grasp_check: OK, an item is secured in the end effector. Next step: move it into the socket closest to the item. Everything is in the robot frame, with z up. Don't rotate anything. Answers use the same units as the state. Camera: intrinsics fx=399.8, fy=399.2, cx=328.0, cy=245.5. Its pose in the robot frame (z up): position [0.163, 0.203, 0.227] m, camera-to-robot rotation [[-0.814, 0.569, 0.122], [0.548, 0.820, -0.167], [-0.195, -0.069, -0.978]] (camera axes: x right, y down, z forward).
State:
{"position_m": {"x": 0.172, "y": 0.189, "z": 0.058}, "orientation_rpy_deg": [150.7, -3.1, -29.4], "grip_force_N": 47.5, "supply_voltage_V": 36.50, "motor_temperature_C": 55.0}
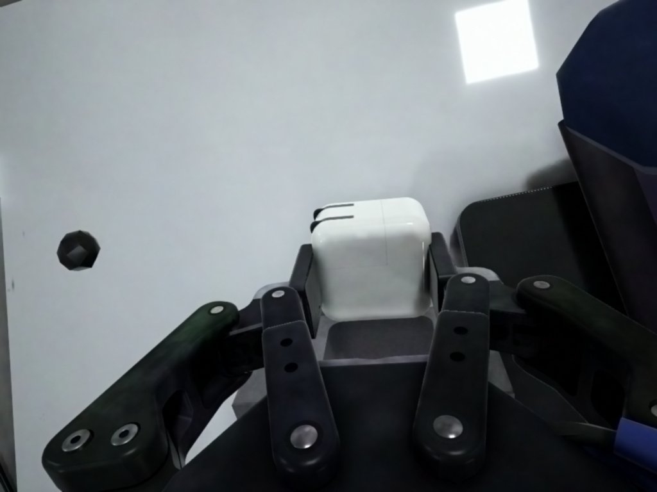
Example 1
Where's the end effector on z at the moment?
0.058
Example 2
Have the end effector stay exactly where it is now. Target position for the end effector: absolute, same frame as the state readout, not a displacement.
{"x": 0.172, "y": 0.189, "z": 0.058}
